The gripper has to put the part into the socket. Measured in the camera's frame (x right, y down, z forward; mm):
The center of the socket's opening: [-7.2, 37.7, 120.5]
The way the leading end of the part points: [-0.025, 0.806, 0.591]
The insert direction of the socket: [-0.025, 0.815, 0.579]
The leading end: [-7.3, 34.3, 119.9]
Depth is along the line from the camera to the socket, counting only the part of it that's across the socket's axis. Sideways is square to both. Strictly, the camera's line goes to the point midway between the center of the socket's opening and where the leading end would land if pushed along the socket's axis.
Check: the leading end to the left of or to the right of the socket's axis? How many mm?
left, 0.1 mm
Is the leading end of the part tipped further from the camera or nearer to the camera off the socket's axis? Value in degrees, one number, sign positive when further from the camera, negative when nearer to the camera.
+1
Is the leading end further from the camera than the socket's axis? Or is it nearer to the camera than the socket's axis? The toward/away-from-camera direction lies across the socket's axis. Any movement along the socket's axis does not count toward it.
further
